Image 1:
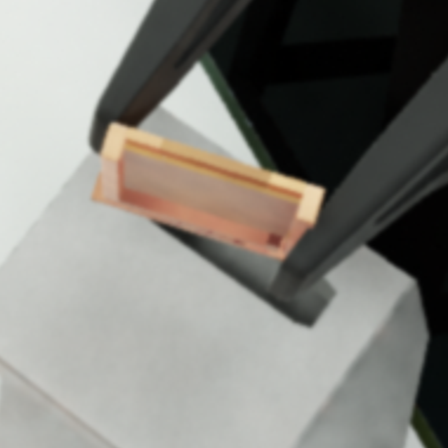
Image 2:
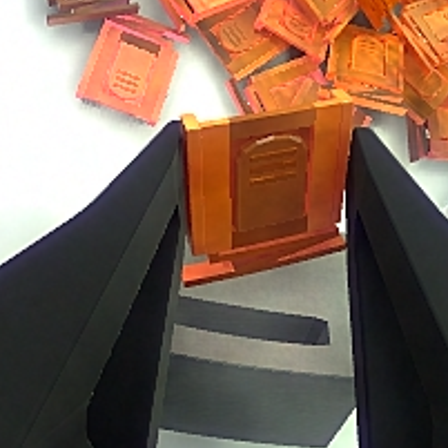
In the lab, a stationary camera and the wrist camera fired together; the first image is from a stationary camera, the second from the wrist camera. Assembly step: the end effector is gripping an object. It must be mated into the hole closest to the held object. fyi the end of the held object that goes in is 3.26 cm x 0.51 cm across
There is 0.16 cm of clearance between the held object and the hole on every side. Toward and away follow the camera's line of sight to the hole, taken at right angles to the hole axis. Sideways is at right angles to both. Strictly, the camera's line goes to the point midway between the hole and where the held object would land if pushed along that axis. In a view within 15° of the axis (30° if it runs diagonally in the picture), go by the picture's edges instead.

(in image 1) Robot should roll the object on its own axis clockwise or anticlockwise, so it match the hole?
clockwise
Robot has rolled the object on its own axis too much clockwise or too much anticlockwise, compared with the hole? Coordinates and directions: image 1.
anticlockwise
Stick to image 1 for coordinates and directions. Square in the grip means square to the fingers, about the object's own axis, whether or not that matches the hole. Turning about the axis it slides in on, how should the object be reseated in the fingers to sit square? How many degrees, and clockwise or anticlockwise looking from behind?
21.3 degrees clockwise
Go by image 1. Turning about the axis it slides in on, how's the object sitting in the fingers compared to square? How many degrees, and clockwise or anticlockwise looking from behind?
21.3 degrees anticlockwise
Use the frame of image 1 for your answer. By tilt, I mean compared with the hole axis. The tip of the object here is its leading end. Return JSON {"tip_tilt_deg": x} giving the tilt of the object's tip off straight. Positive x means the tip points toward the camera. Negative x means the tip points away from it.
{"tip_tilt_deg": -11.3}
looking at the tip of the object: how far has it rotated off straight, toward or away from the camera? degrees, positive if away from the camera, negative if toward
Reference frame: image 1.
+11.3°
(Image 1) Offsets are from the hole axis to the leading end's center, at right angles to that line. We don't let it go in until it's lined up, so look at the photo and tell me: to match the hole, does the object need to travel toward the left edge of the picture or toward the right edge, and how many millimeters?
Toward the right edge, 2.0 mm
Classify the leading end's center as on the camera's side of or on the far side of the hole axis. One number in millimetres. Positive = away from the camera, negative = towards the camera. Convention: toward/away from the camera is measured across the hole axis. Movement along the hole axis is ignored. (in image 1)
-1.1
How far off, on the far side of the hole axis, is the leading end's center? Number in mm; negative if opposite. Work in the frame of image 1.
-1.1
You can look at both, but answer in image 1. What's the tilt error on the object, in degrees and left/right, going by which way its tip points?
6.2° left
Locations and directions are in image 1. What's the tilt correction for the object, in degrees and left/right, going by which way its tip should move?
6.2° right
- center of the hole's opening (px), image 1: [228, 242]
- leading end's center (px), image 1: [203, 221]
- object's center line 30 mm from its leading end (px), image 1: [210, 180]
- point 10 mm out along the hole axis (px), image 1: [218, 221]
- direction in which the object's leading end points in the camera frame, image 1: [0.00, 0.31, 0.95]
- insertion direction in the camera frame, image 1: [0.18, 0.43, 0.88]
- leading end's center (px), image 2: [264, 263]
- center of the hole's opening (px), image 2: [245, 322]
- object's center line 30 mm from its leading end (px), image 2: [268, 138]
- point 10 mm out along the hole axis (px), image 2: [257, 292]
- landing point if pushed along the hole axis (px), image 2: [245, 313]
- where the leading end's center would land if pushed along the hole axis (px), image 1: [219, 254]
